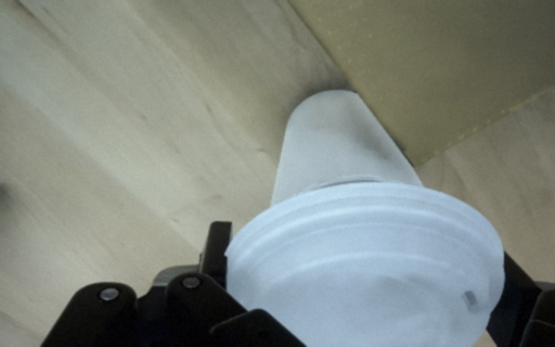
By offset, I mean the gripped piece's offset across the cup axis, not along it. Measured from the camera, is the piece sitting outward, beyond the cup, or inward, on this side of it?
Inward
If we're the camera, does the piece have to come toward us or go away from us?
away from us
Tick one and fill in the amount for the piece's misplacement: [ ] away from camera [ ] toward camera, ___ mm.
Toward camera, 27.9 mm
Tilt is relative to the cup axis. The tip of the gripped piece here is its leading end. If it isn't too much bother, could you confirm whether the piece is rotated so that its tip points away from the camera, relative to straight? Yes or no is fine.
No
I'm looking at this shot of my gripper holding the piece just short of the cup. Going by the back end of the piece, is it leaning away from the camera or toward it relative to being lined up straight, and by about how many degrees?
Away from the camera, 6°
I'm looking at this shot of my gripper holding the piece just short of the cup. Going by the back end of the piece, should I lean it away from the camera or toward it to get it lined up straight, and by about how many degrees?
Toward the camera, 6°
